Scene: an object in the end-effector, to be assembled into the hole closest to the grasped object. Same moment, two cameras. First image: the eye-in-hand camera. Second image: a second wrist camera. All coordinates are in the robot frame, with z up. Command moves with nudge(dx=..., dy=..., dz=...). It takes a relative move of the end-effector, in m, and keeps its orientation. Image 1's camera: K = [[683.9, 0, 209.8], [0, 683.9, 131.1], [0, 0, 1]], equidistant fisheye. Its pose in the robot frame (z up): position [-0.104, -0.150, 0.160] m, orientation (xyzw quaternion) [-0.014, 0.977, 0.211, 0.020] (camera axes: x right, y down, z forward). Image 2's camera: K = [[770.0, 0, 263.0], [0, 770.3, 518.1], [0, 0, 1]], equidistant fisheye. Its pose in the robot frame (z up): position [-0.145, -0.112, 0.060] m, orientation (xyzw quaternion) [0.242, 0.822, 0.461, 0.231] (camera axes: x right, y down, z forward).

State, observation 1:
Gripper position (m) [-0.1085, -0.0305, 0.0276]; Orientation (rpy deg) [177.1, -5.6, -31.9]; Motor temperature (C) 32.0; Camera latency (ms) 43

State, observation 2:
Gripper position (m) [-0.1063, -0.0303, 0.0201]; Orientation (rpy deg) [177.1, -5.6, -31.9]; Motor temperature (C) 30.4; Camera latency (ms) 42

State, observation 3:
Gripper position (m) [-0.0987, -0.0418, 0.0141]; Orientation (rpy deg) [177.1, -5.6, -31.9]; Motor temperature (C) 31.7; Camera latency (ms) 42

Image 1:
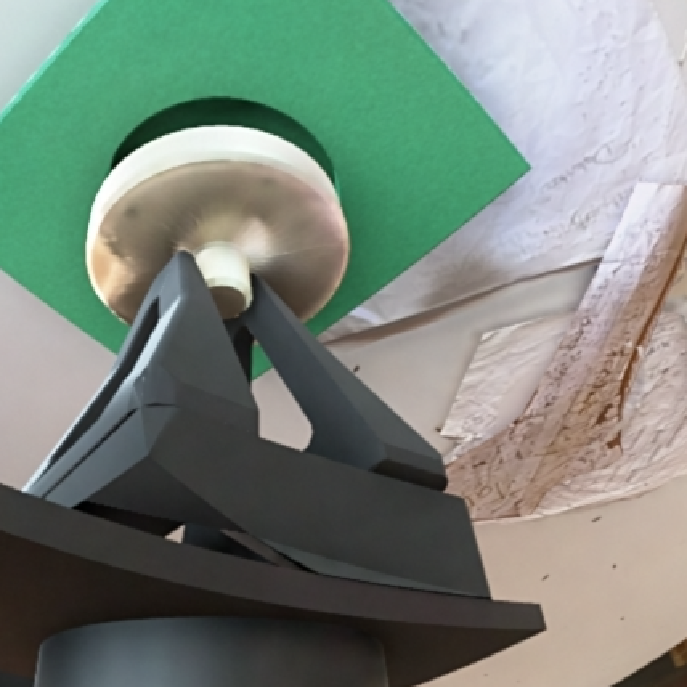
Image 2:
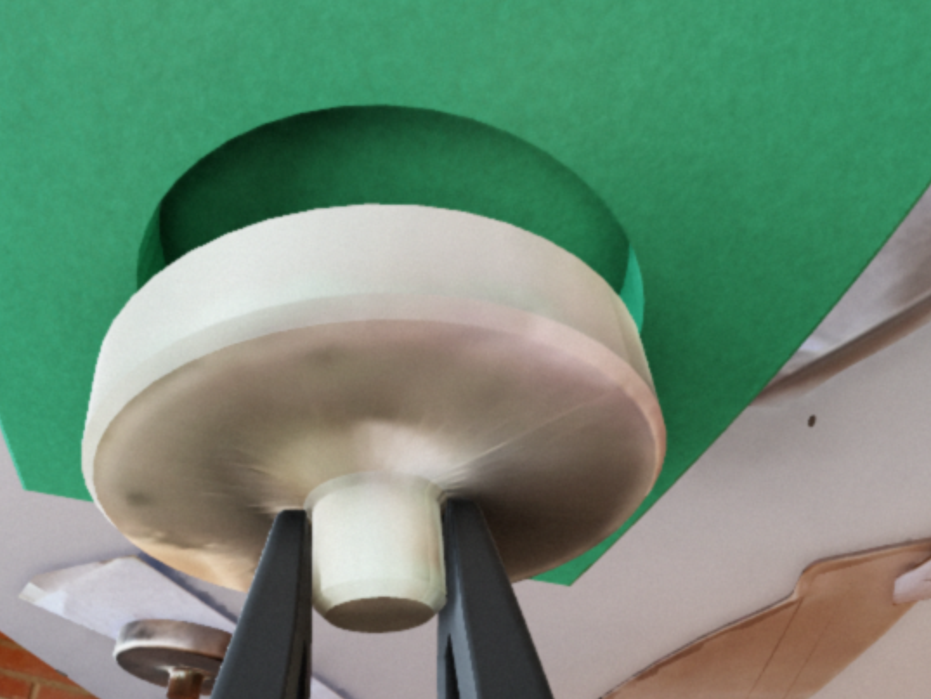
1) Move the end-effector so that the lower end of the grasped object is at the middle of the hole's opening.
nudge(dx=-0.0007, dy=0.0008, dz=-0.0146)

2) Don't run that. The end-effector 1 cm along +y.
nudge(dx=0.0000, dy=0.0100, dz=0.0000)

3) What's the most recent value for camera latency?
42 ms
